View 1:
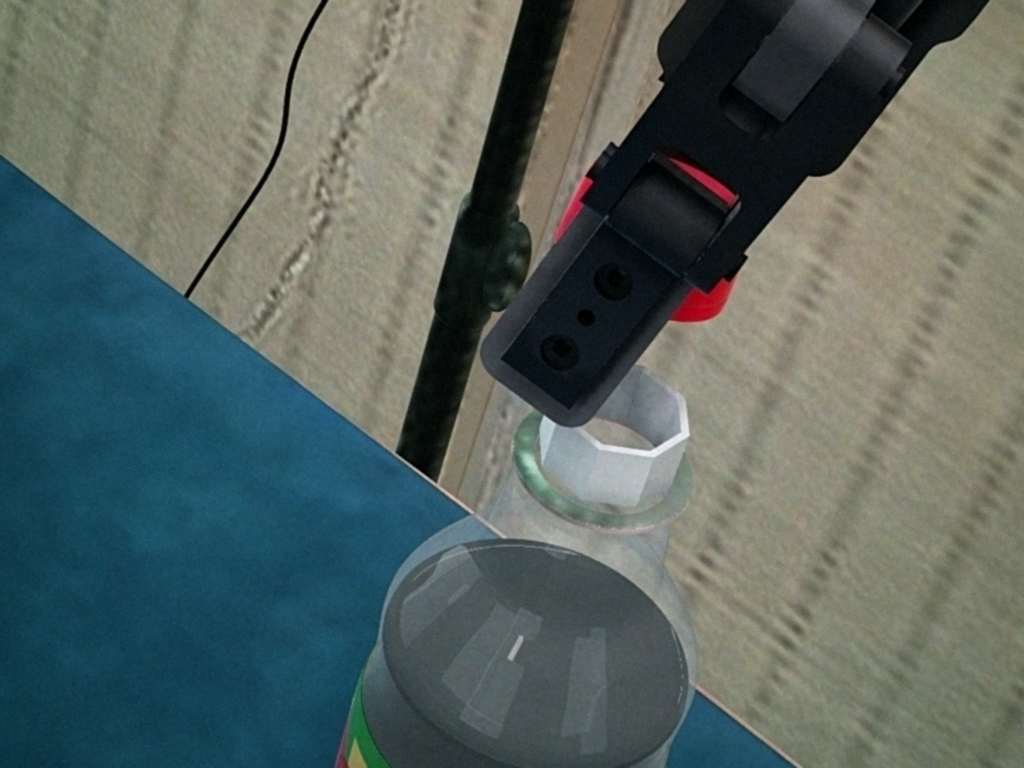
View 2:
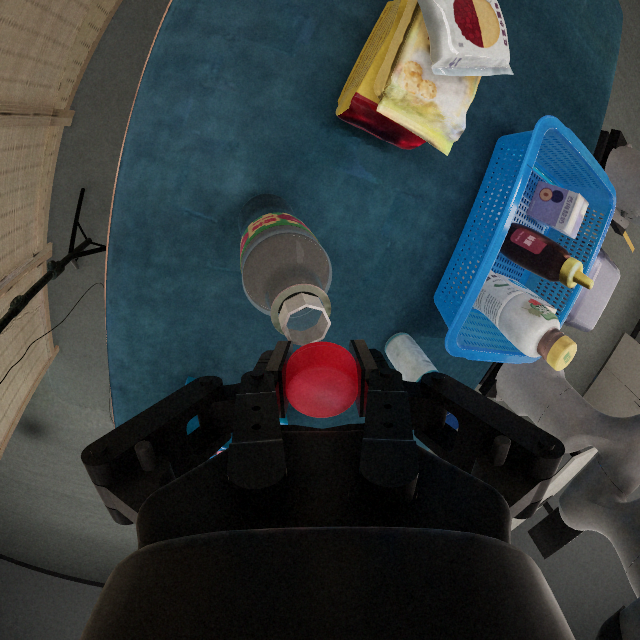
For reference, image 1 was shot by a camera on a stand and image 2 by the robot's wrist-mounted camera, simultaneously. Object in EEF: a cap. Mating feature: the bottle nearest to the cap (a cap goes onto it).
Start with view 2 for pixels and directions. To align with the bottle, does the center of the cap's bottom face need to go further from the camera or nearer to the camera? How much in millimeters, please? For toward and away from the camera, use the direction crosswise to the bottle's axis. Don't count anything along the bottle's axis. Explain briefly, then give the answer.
View 2: leading end at (321, 370), bottle at (306, 326)
View 1: leading end at (639, 271), bottle at (622, 407)
Let g be the gap along the axis, d the offset away from view 2's camera, and s the offset to the right in view 2
s ≈ -1.0 mm
In view 2 it looks 20.4 mm out along the axis: 0.57 g + 0.82 d = 20.4
In view 1 it looks 22.4 mm out along the axis: 0.76 g - 0.11 d - 0.64 s = 22.4
Solving: g = 29.3 mm, d = 4.5 mm
Answer: 4.5 mm nearer

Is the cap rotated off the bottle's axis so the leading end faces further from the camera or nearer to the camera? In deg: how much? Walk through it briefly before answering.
Leading end at (321, 370)
10 mm back along its center line: (321, 385)
If it were straight, that would be at (327, 386)
The difference has a component of 2.0 px nearer to the camera
At about 1.68 px/mm, that's 2.0 / 1.68 = 1.2 mm
Its rear end leans asin(1.2 / 10) = 7° that way, so its leading end points further from the camera
Answer: 7 degrees further

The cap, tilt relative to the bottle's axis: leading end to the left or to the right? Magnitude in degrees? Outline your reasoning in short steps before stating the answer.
Leading end at (321, 370)
10 mm back along its center line: (321, 385)
If it were straight, that would be at (327, 386)
The difference has a component of 5.0 px to the left
At about 2.42 px/mm, that's 5.0 / 2.42 = 2.1 mm
Its rear end leans asin(2.1 / 10) = 12° that way, so its leading end points to the right
Answer: 12 degrees right
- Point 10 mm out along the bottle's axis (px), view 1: (637, 365)
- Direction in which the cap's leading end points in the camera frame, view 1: [-0.35, 0.81, 0.46]
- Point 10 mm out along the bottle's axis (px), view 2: (311, 337)
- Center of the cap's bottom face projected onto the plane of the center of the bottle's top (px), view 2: (307, 334)
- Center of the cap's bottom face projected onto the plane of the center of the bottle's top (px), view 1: (597, 397)

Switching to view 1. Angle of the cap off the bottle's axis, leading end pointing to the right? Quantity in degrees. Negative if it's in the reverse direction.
-5

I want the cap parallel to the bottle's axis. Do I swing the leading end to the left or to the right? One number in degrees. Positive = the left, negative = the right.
-5
